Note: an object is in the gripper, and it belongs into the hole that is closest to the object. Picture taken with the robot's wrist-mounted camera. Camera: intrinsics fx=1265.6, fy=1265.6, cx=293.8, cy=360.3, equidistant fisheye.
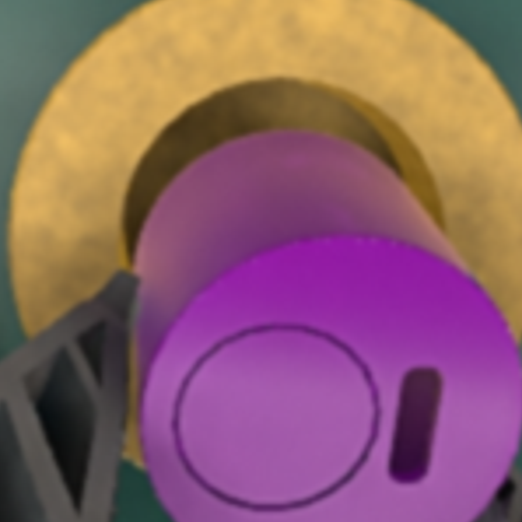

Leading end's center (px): (284, 275)
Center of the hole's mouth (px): (283, 243)
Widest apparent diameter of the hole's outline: 329 px
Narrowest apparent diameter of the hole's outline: 322 px
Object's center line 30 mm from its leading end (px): (337, 423)
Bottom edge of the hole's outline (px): (283, 404)
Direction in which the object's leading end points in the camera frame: [-0.13, -0.40, 0.91]
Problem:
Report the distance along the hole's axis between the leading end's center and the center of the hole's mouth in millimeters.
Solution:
Hard to tell from nearly end-on: about 1 to 14 mm. A look from the side would settle it.
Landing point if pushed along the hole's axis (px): (279, 266)
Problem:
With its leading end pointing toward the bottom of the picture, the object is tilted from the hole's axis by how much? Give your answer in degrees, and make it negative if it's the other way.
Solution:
-11
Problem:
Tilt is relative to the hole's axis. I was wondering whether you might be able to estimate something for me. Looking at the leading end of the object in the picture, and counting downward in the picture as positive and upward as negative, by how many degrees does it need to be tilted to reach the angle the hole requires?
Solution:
+11°
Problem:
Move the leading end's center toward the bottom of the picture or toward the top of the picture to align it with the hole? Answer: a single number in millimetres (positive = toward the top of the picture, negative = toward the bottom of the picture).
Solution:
2
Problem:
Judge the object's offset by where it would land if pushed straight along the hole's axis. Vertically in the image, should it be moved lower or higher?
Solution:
Higher
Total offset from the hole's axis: 2 mm
